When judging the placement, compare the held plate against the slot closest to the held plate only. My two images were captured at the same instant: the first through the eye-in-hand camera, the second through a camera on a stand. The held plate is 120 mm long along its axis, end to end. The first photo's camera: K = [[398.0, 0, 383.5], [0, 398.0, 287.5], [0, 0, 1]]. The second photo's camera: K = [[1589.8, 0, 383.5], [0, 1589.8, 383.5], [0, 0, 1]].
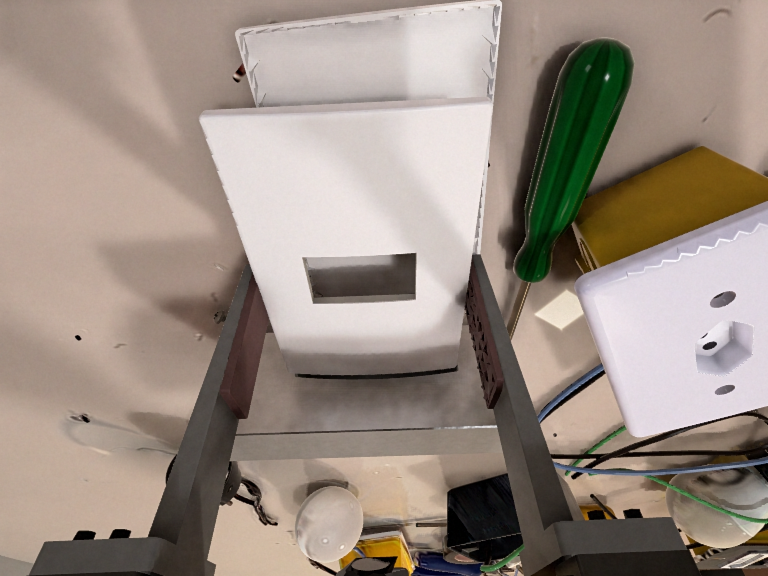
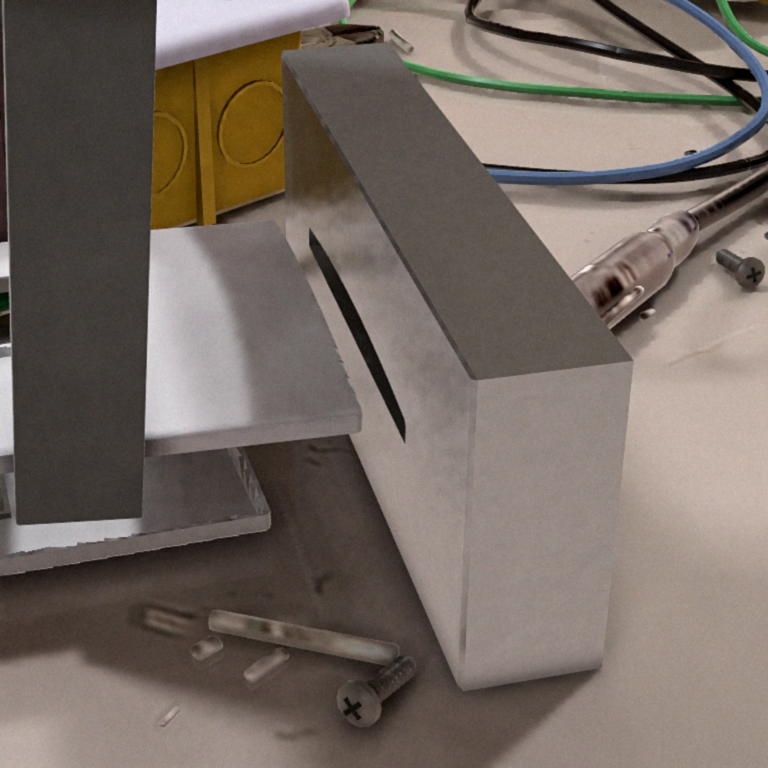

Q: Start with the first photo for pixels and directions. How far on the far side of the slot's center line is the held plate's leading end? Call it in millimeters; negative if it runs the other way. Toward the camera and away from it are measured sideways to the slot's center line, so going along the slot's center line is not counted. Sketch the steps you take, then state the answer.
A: The first photo: leading end at (372, 369), slot at (376, 372)
The second photo: leading end at (315, 308), slot at (352, 317)
Let g be the gap along the axis, d the offset away from the first photo's camera, and s the offset to the right in the first photo
s ≈ -1.9 mm
In the first photo it looks 1.4 mm out along the axis: 0.59 g + 0.81 d + 0.01 s = 1.4
In the second photo it looks 6.8 mm out along the axis: 0.98 g + 0.08 d + 0.18 s = 6.8
Solving: g = 7.6 mm, d = -3.8 mm
So: -3.8
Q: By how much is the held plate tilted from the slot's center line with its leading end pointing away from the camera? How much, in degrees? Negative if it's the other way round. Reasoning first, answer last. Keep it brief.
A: Leading end at (372, 369)
50 mm back along its center line: (364, 294)
If it were straight, that would be at (363, 292)
The difference has a component of 1.6 px nearer to the camera
At about 1.74 px/mm, that's 1.6 / 1.74 = 0.9 mm
Its back end leans asin(0.9 / 50) = 1° that way, so its leading end points further from the camera
So: +1
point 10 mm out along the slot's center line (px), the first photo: (375, 360)
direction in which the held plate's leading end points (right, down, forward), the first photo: [0.04, 0.73, 0.68]
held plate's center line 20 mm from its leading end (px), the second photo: (212, 318)
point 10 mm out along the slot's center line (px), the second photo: (301, 323)
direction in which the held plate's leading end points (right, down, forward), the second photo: [0.97, -0.10, 0.22]
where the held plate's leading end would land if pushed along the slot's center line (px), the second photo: (353, 304)
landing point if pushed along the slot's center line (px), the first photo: (373, 379)
